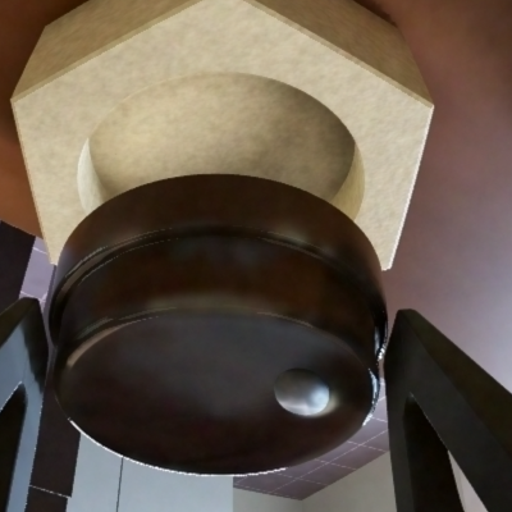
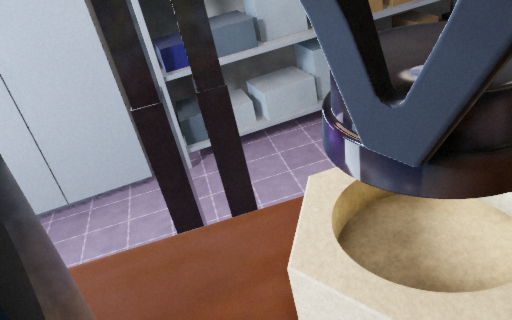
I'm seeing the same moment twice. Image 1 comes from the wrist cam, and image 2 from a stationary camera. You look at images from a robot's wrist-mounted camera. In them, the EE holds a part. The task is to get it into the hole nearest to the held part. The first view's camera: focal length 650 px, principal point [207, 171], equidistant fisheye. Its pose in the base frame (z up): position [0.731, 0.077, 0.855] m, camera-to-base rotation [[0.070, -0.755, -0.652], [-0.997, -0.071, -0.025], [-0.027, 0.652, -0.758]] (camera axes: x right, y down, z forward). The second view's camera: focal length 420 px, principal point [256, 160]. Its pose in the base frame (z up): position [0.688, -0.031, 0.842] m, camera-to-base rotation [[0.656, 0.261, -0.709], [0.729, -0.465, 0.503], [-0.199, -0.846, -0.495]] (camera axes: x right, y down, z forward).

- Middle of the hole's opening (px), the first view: [221, 194]
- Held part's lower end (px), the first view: [218, 303]
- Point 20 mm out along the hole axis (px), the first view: [219, 263]
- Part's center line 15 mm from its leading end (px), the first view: [216, 368]
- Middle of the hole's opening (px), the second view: [432, 213]
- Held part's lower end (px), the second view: [432, 131]
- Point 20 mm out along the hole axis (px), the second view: [432, 161]
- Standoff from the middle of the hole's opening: 29.9 mm
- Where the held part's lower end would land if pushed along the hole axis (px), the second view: [431, 213]
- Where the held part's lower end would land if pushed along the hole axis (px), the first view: [220, 195]

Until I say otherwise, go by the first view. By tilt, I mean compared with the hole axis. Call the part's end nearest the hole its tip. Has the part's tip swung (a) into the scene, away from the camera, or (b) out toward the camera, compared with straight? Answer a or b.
a

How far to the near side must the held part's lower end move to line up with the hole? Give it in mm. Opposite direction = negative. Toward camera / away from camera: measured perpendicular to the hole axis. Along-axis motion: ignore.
0.2
